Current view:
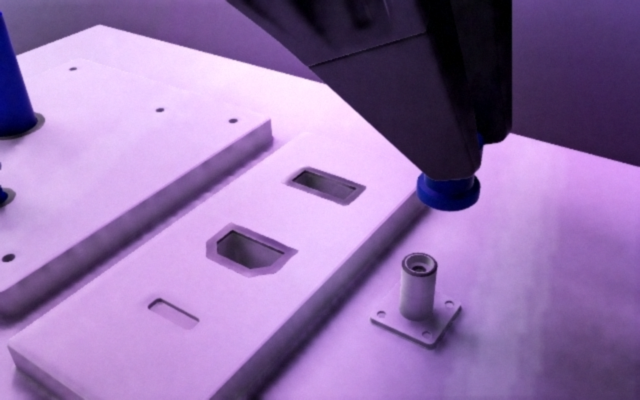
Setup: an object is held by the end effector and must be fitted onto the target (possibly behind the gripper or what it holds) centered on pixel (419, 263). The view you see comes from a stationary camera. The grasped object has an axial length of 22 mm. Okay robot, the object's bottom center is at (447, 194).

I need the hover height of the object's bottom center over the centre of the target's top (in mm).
15 mm

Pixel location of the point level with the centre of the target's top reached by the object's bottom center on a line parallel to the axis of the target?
(442, 243)

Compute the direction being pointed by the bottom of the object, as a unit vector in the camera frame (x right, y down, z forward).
[0.04, 0.80, 0.59]

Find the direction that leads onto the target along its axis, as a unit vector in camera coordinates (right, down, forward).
[0.03, 0.82, 0.57]

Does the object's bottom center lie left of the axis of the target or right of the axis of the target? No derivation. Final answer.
right

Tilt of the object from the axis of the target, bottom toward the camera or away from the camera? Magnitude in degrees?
away, 1.8 degrees

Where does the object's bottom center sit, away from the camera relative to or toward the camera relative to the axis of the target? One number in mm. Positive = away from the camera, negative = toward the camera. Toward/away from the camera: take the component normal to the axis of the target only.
8

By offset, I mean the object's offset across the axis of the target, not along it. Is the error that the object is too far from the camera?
Yes

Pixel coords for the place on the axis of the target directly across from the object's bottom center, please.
(423, 213)

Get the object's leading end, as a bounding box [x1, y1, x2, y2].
[416, 176, 479, 213]
